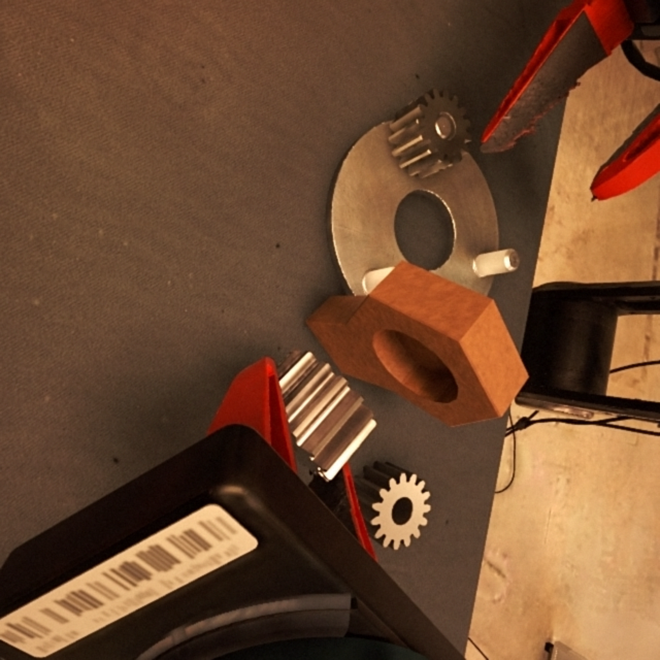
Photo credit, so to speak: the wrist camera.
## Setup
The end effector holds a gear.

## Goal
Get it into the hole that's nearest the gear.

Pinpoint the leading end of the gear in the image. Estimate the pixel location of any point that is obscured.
(331, 389)

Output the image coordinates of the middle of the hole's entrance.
(413, 367)

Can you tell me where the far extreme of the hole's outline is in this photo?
(398, 380)

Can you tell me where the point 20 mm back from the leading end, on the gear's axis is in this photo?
(295, 428)

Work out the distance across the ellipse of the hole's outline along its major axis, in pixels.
103 px

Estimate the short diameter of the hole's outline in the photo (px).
44 px

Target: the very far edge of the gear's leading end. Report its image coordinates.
(324, 401)

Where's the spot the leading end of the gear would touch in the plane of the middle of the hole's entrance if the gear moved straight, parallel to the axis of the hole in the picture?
(386, 328)

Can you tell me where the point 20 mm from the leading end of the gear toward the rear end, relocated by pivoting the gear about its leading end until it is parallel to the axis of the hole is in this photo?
(295, 428)

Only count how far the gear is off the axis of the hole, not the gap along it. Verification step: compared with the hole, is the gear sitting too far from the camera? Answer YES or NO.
NO

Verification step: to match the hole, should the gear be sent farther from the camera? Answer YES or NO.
YES

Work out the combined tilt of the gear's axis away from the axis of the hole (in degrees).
0.3°
